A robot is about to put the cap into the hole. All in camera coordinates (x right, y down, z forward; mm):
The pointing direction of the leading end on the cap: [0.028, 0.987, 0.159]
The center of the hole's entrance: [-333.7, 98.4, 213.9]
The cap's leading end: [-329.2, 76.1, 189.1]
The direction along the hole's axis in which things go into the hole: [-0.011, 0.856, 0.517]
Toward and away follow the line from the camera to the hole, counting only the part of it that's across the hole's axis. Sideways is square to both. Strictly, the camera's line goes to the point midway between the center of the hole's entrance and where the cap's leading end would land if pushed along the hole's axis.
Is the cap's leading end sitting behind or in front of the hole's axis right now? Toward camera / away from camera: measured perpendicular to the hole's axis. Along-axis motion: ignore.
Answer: In front

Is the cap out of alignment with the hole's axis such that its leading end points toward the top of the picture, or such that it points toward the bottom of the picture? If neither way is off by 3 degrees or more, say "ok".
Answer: Down

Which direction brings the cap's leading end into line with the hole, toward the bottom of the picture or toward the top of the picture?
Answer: Up

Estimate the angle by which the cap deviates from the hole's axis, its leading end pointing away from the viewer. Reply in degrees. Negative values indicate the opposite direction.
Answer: -10
